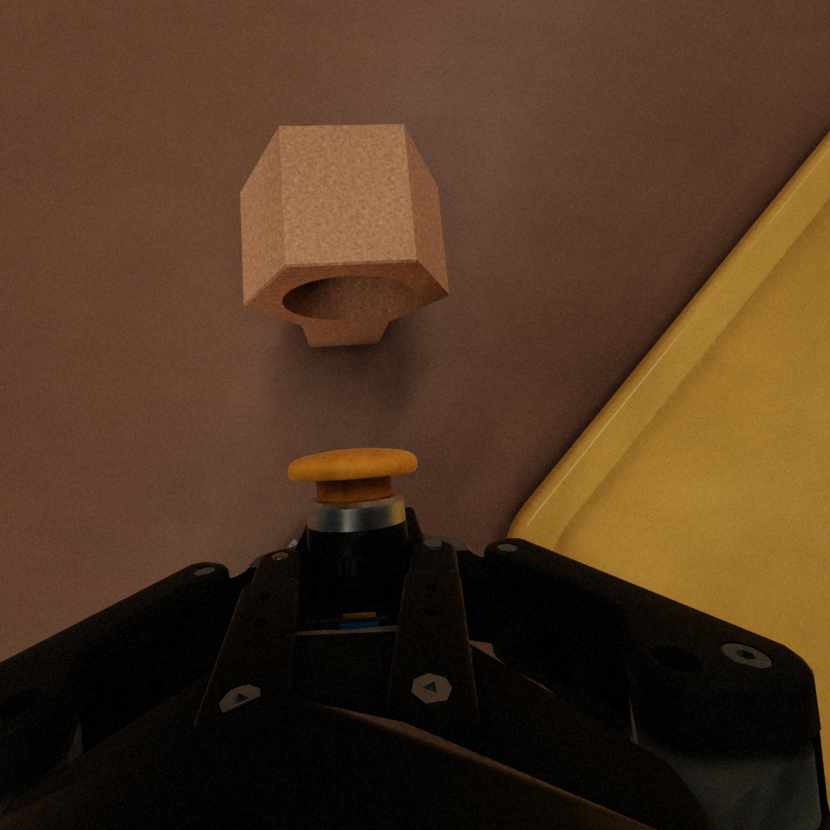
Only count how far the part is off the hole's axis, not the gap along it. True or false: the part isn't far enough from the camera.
True
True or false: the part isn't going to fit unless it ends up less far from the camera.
False
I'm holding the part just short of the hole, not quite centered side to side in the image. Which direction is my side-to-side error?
Leftward.
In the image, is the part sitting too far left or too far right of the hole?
Left
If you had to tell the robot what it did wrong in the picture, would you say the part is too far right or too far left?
I'd say it's too far left.
